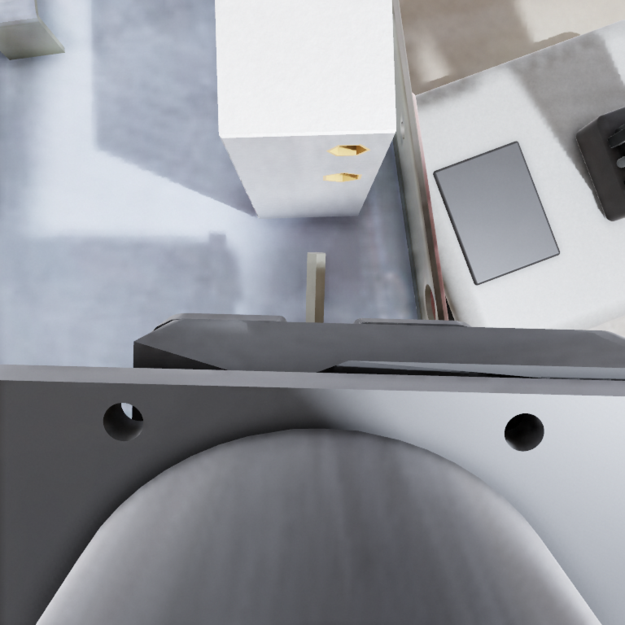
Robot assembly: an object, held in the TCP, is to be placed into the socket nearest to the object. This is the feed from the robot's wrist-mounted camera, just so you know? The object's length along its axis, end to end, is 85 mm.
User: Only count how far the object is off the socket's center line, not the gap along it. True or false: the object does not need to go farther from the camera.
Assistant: False
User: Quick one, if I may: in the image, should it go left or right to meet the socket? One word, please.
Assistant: right
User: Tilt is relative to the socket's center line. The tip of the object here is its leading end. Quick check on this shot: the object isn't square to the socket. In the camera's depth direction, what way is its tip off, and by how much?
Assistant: Toward the camera, 11.8°
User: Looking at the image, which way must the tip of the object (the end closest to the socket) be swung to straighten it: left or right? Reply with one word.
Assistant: left
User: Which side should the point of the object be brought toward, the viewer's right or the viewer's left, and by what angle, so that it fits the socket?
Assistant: The viewer's left, 4.5°
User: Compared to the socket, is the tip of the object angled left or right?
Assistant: Right.
